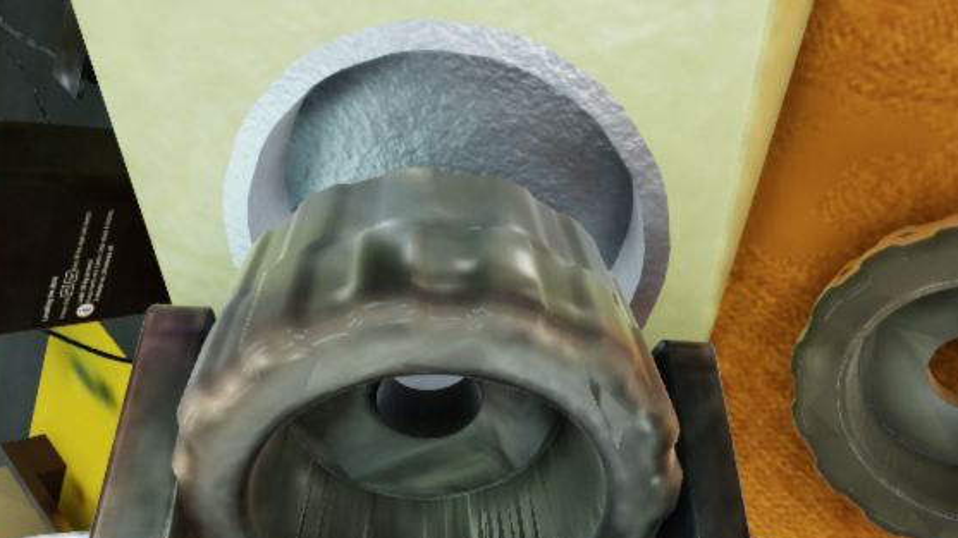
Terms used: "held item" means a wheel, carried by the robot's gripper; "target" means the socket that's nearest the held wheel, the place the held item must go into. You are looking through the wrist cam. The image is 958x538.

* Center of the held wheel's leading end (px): (428, 352)
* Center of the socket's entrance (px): (442, 254)
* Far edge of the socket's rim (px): (406, 395)
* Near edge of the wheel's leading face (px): (475, 170)
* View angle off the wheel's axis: 38°
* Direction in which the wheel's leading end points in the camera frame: [-0.06, -0.56, 0.83]
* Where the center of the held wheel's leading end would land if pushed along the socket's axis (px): (442, 297)
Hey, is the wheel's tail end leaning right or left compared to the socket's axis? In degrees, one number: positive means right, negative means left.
9
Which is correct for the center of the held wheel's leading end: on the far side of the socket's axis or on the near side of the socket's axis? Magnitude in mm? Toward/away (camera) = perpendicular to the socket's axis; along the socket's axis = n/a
8 mm to the far side
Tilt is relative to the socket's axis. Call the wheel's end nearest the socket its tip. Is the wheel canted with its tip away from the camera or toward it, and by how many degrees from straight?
Tip away from the camera, 3°
